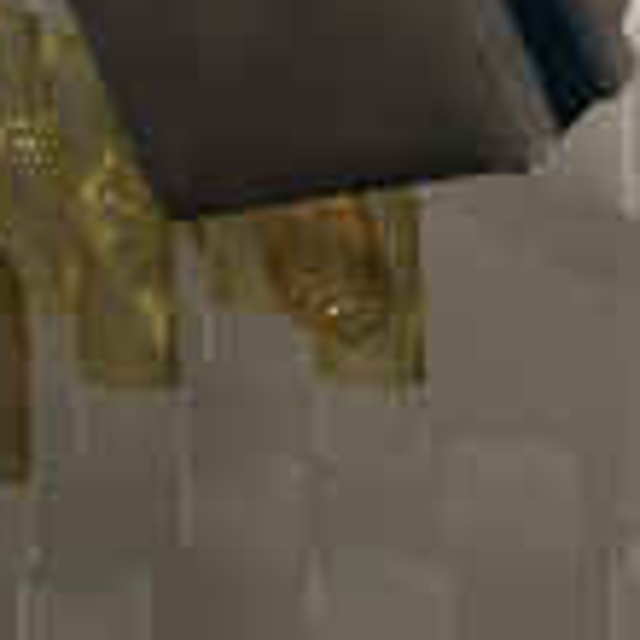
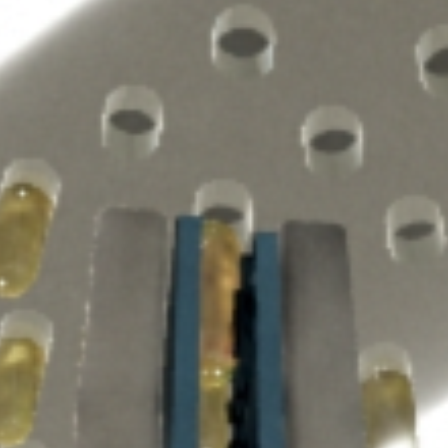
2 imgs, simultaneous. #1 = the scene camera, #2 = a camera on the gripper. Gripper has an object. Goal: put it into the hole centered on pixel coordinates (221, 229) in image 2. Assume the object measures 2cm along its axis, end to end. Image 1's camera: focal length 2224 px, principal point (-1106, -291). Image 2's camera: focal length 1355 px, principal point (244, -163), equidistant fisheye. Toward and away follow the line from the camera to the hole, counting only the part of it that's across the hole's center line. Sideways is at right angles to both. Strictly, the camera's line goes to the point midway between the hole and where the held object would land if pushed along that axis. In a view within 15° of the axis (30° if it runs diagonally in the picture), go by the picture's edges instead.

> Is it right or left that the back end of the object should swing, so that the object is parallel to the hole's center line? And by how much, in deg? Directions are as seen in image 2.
0.7° left
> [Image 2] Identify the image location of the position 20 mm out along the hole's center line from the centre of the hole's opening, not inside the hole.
(216, 343)
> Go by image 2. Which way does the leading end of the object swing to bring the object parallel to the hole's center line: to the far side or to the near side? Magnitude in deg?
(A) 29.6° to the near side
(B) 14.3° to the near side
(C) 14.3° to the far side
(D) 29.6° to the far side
C
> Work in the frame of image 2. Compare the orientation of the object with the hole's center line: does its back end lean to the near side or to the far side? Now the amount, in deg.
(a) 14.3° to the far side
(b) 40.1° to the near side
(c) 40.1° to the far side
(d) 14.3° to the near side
a
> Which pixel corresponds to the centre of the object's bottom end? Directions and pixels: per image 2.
(212, 227)
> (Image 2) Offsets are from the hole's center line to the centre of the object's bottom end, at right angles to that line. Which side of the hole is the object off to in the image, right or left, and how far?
Left, 1.0 mm
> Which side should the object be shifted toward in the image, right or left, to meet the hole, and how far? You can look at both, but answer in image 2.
Right, 1.0 mm
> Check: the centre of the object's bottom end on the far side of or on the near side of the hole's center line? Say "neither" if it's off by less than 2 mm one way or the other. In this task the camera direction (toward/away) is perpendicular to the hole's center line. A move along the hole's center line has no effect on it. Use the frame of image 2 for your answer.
Near side
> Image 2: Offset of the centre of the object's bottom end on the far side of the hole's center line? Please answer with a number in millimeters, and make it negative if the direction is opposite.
-5.8
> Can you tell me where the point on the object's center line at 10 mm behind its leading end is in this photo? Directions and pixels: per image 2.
(209, 304)
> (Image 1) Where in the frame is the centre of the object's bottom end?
(350, 342)
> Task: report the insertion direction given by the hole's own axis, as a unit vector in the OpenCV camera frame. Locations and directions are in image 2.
[0.01, -0.31, 0.95]
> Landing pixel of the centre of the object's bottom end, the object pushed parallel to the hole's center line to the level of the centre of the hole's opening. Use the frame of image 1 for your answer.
(354, 481)
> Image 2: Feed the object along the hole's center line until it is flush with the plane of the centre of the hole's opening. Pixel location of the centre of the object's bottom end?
(215, 184)
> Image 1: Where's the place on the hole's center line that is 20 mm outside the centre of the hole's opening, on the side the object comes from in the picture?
(228, 138)
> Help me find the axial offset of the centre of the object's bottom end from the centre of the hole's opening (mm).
8.4
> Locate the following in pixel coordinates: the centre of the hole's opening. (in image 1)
(239, 462)
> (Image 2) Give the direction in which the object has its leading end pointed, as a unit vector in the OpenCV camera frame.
[0.02, -0.53, 0.85]
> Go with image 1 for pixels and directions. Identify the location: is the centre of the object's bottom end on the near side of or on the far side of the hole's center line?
Near side
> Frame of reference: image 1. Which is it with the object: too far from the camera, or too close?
Too close to the camera, 0.7 mm.
